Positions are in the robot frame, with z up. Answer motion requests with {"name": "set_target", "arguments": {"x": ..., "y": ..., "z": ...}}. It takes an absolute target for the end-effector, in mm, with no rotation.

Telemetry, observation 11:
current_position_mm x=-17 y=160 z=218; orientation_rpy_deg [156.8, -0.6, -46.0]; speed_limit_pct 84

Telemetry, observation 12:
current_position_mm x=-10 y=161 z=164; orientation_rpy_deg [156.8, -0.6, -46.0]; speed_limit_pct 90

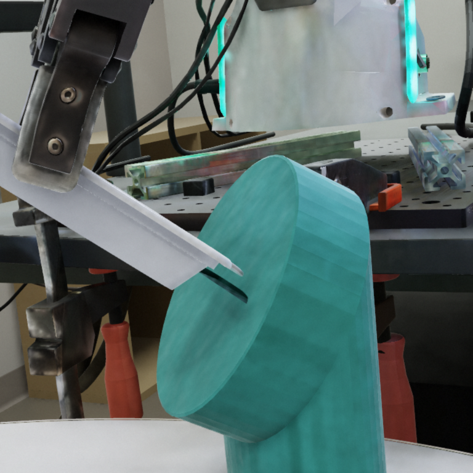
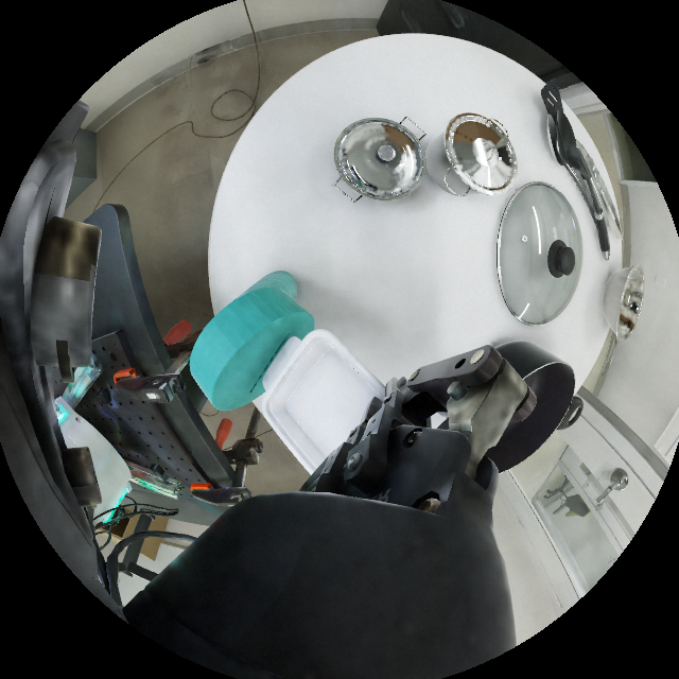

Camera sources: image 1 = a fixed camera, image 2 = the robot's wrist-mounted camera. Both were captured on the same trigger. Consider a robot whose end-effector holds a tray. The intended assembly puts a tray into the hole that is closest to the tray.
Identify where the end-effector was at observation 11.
x=-17 y=160 z=218
